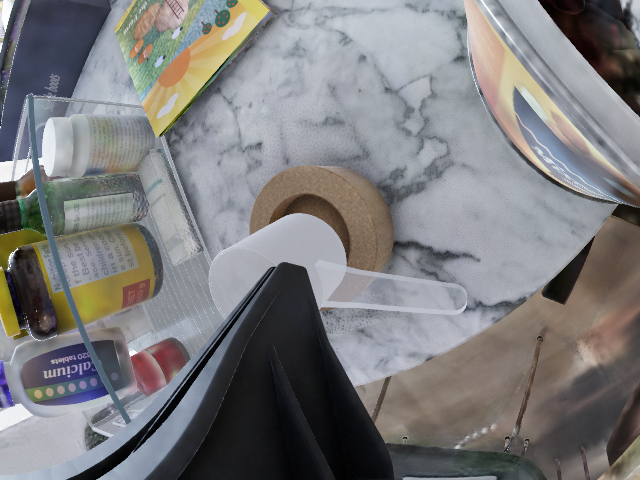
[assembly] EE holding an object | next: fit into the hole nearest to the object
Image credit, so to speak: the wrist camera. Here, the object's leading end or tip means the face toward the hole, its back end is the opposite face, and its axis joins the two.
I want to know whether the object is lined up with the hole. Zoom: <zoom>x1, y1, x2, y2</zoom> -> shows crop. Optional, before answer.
<zoom>210, 140, 400, 330</zoom>
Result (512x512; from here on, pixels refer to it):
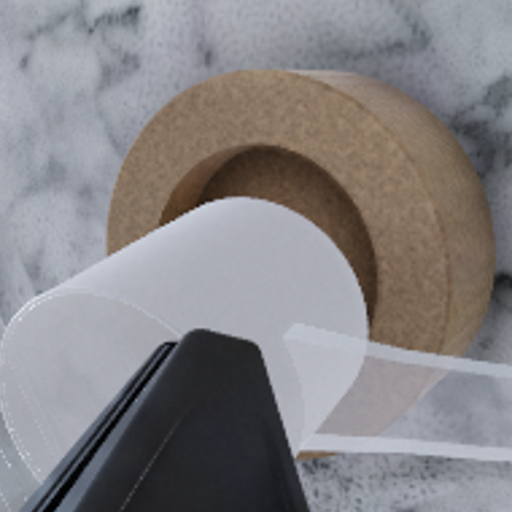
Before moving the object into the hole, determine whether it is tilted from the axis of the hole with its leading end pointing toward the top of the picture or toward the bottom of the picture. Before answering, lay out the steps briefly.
Leading end at [262, 307]
10 mm back along its center line: [236, 328]
If it were straight, that would be at [234, 319]
The difference has a component of 9.0 px toward the bottom of the picture
At about 5.58 px/mm, that's 9.0 / 5.58 = 1.6 mm
Its back end leans asin(1.6 / 10) = 9° that way, so its leading end points toward the top of the picture
Answer: Up
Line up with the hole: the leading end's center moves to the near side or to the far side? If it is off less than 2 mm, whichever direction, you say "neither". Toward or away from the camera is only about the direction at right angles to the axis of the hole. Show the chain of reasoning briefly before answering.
Leading end at [262, 307], hole at [257, 272]
Gap along the axis ≈ 5.4 mm
Pushed straight in, it lands at [276, 300]
Its miss has a component of 6.3 px to the near side
Scale that way ≈ 4.33 px/mm
Offset = 6.3 / 4.33 = 1.5 mm
Answer: neither
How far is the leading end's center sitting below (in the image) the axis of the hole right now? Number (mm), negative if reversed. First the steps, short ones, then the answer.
Leading end at [262, 307], hole at [257, 272]
Gap along the axis ≈ 5.4 mm
Pushed straight in, it lands at [276, 300]
Its miss has a component of 33.3 px toward the bottom of the picture
Scale that way ≈ 5.15 px/mm
Offset = 33.3 / 5.15 = 6.5 mm
Answer: 6.5
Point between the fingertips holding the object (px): [205, 343]
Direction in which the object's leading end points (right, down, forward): [0.43, -0.35, 0.83]
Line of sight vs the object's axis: 37°
